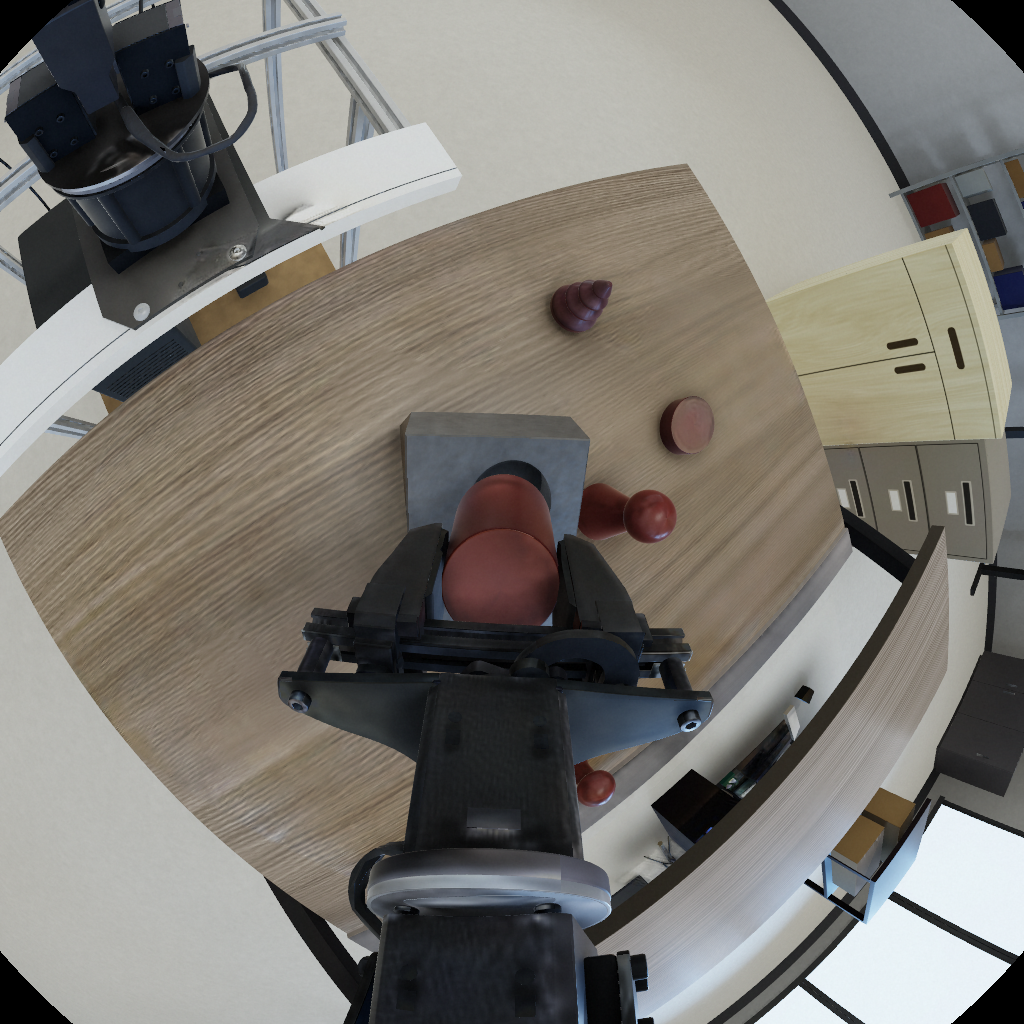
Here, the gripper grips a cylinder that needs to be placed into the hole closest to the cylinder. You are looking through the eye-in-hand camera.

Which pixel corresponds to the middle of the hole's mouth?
[509, 506]

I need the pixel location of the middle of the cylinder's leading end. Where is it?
[502, 525]

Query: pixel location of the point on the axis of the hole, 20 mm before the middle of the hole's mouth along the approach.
[516, 528]

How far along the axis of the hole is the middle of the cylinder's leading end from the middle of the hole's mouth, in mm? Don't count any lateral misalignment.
30 mm

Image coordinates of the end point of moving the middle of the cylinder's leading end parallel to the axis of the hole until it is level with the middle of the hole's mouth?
[495, 492]

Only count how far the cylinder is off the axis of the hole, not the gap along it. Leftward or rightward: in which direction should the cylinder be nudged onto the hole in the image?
Rightward

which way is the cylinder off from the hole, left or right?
left

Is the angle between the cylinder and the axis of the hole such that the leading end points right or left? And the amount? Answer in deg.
6° right

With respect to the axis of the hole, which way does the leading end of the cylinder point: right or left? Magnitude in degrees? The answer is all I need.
6° right

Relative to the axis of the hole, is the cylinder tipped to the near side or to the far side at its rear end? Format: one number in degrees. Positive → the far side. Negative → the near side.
-2

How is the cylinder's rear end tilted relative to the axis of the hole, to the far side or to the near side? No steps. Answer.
near side

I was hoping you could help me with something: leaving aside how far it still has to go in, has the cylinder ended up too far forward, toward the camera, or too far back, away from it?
forward

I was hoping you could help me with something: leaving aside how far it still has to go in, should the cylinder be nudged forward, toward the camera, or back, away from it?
back
